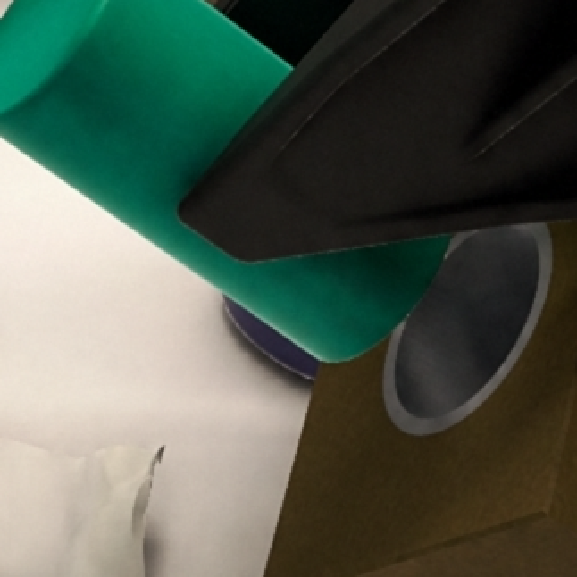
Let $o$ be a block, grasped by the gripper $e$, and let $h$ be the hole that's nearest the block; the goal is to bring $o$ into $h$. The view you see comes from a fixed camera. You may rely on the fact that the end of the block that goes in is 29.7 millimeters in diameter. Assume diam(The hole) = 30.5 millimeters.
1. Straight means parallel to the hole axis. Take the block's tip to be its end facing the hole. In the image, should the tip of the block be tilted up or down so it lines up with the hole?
up
